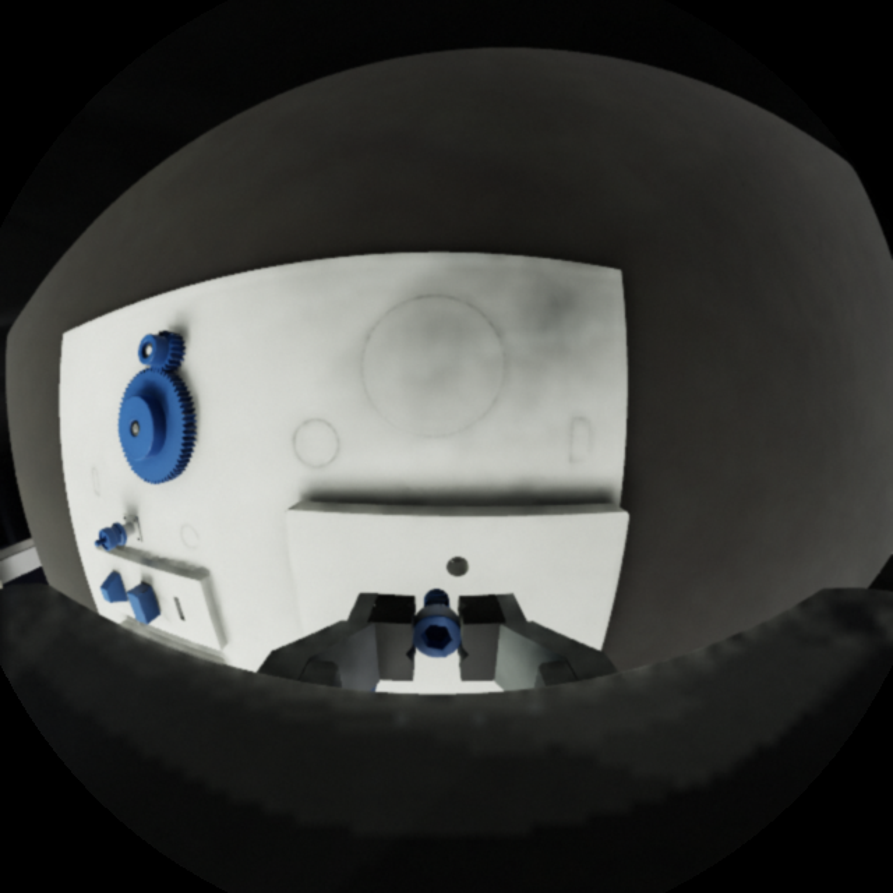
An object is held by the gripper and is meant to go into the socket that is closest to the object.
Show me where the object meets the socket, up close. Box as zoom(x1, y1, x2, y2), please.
zoom(390, 540, 560, 710)
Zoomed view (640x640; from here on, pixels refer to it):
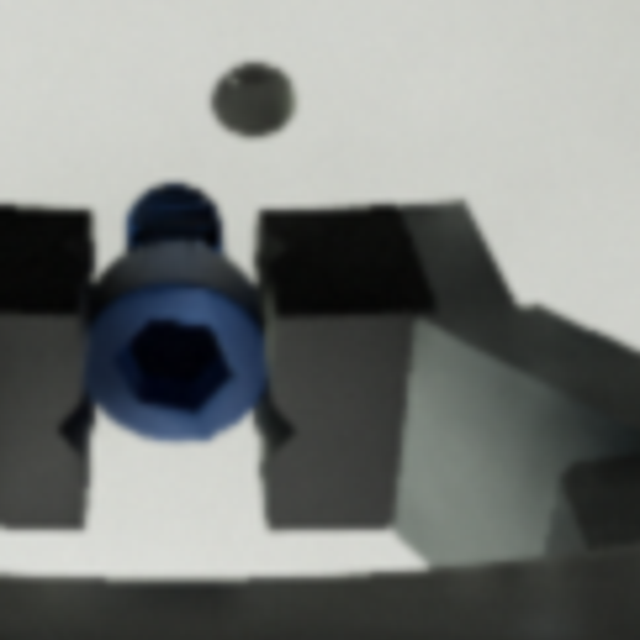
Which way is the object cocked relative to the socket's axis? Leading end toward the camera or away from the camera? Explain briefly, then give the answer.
If it were straight, the object would be seen about 32° from end-on
It's seen about 20° from end-on
Its rear end leans 32 - 20 = 12° toward the camera, so its leading end points away from the camera
Answer: Away
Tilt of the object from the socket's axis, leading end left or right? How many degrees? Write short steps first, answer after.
Leading end at [173, 224]
20 mm back along its center line: [172, 317]
If it were straight, that would be at [166, 363]
The difference has a component of 6.9 px right
At about 13.92 px/mm, that's 6.9 / 13.92 = 0.5 mm
Its rear end leans asin(0.5 / 20) = 1° that way, so its leading end points left
Answer: Left, 1°
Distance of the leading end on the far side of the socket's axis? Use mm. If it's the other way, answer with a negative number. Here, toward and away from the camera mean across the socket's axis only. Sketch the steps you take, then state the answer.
Leading end at [173, 224], socket at [254, 101]
Gap along the axis ≈ 31.7 mm
Pushed straight in, it lands at [182, 72]
Its miss has a component of 29.0 px toward the camera
Scale that way ≈ 8.05 px/mm
Offset = 29.0 / 8.05 = 3.6 mm
Answer: -3.6
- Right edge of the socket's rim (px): [296, 100]
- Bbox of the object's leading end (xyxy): [126, 181, 221, 266]
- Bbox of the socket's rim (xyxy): [213, 64, 295, 136]
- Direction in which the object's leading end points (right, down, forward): [-0.02, 0.09, 1.00]
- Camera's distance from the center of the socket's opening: 14.5 cm
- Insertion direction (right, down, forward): [0.00, -0.11, 0.99]
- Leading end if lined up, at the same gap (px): [264, 257]
